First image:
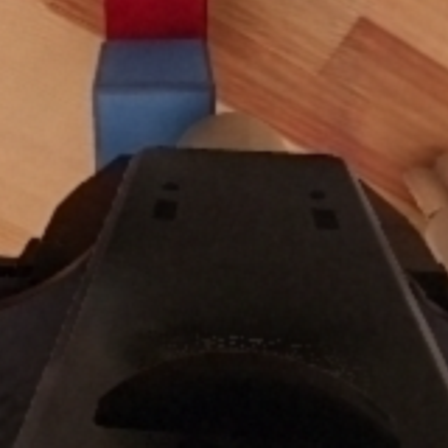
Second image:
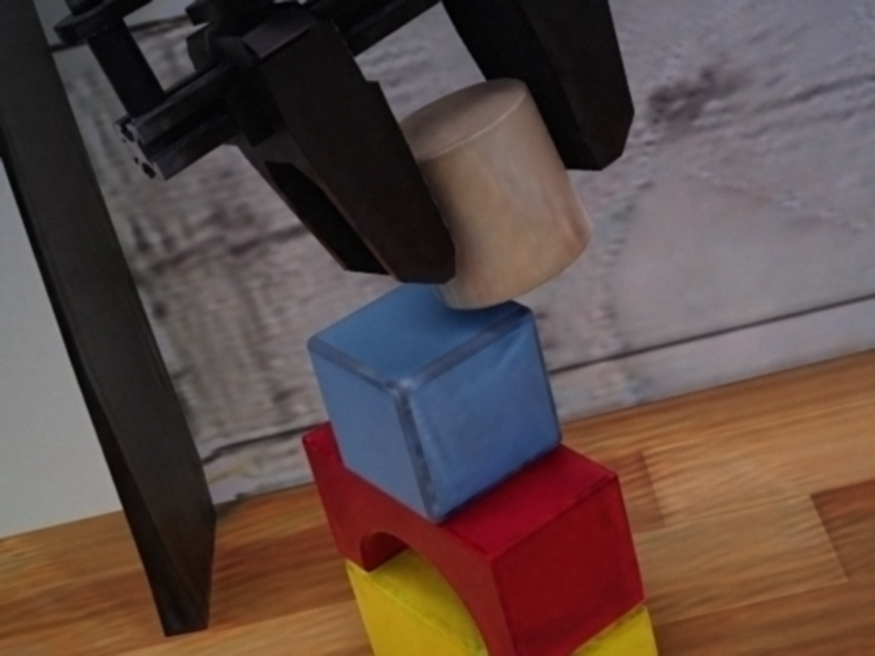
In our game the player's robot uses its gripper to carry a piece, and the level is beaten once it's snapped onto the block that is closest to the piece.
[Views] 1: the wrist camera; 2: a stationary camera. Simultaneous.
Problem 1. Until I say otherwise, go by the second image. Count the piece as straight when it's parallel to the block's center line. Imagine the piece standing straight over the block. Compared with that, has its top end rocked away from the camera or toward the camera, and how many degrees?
Away from the camera, 7 degrees.
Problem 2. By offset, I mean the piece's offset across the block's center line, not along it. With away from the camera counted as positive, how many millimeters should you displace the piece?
-4.1 mm
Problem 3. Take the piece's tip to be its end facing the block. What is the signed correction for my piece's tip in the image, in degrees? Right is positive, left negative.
-11°
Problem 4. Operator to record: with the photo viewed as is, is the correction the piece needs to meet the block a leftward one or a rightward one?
Leftward
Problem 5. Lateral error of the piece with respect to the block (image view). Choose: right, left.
Right
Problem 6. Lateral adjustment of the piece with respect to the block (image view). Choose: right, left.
Left
